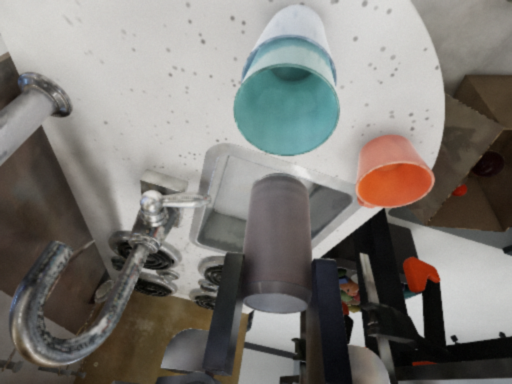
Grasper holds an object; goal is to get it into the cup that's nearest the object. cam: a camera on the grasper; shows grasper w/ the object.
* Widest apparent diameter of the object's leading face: 51 px
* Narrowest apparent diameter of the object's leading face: 33 px
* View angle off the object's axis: 49.8°
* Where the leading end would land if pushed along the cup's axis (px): (282, 160)
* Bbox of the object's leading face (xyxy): [254, 171, 305, 204]
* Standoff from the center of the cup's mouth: 20.6 mm
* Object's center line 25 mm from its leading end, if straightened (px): (274, 234)
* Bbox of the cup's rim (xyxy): [235, 67, 337, 153]
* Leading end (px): (279, 189)
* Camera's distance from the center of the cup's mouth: 12.4 cm
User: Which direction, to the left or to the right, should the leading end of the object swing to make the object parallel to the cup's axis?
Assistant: Right
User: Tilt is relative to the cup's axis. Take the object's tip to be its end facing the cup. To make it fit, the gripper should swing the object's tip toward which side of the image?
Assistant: Right
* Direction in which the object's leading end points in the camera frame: [0.08, -0.77, 0.63]
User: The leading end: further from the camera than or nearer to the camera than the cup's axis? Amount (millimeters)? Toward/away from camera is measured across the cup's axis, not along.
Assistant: 27.4 mm further
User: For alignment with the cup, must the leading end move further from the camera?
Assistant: No
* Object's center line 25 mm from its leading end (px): (277, 234)
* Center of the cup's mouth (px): (284, 116)
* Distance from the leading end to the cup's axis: 27.4 mm
